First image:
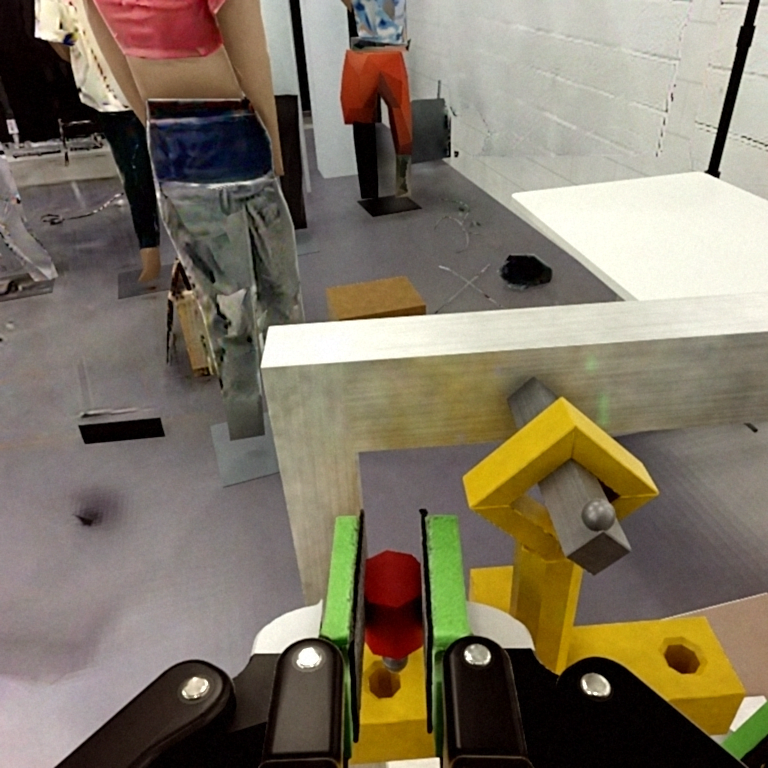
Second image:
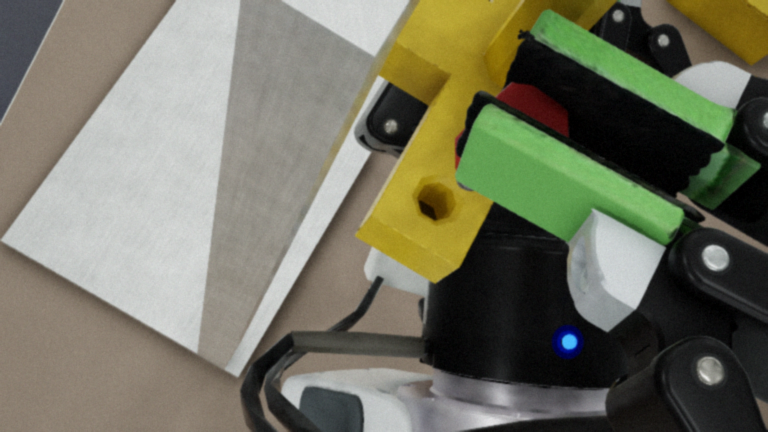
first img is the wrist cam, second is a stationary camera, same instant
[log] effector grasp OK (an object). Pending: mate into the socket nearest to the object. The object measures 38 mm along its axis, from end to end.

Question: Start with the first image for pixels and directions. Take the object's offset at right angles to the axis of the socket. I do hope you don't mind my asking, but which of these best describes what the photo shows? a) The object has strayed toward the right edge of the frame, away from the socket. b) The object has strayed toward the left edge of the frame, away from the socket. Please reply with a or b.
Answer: a
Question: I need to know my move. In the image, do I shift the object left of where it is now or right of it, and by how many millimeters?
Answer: Left of it, 3.4 mm
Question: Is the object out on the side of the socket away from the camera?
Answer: No
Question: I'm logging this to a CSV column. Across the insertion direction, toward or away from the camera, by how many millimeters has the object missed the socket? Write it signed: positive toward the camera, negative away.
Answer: 2.3
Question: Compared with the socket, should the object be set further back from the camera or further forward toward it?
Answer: Further back
